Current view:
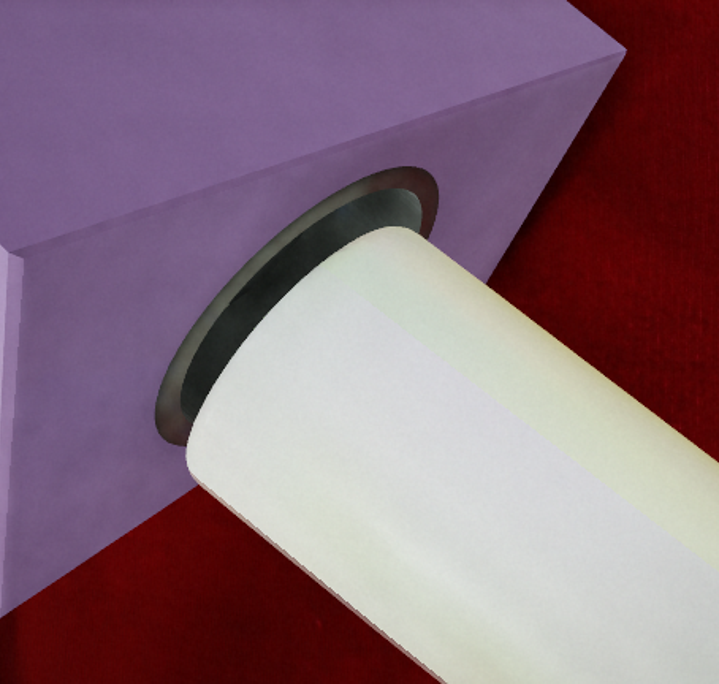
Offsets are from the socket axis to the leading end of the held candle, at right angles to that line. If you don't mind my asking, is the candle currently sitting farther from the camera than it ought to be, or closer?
closer
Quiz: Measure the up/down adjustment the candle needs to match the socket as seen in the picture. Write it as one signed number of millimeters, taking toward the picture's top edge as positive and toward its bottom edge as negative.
+5.1 mm
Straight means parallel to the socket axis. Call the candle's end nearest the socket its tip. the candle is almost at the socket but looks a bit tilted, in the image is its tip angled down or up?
its tip is angled down.
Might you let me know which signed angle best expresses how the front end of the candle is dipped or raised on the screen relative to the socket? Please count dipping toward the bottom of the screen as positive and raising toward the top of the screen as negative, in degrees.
+4°
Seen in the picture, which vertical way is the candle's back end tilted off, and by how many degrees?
Up, 4°
